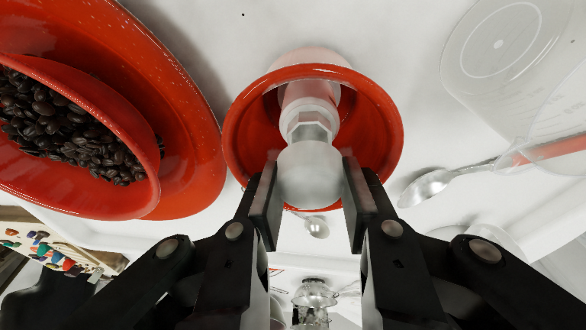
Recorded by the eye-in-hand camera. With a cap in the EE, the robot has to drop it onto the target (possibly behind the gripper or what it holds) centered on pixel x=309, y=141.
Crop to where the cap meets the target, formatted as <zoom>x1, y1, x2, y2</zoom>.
<zoom>270, 120, 380, 230</zoom>
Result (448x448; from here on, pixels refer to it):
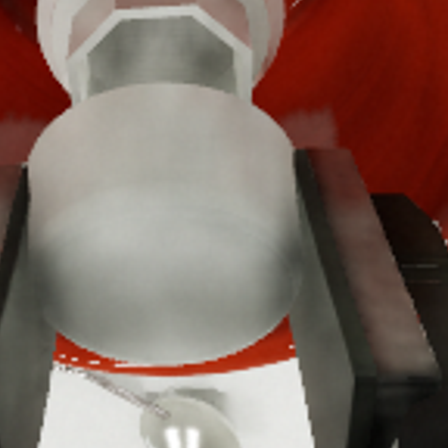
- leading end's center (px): [160, 187]
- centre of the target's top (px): [161, 89]
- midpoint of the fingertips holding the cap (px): [163, 221]
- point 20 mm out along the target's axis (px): [162, 186]
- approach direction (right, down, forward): [0.06, -0.65, 0.76]
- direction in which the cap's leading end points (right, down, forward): [0.04, -0.73, 0.68]
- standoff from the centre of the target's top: 18 mm
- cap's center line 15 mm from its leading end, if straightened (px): [161, 281]
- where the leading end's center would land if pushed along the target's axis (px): [159, 99]
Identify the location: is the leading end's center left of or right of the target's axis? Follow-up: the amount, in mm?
0 mm
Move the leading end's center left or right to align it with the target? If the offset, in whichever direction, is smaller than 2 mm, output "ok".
ok
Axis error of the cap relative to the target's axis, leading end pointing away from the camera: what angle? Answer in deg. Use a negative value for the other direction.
-6
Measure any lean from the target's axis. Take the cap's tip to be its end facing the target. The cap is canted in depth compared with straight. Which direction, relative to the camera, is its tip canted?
Toward the camera
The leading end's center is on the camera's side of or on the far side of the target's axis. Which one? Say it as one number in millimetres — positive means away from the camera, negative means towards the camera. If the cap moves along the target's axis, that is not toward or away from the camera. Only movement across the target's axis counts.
2
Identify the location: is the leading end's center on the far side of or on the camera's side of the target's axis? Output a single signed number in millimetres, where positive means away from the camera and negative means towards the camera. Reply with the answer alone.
2
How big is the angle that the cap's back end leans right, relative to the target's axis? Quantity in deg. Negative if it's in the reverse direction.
0
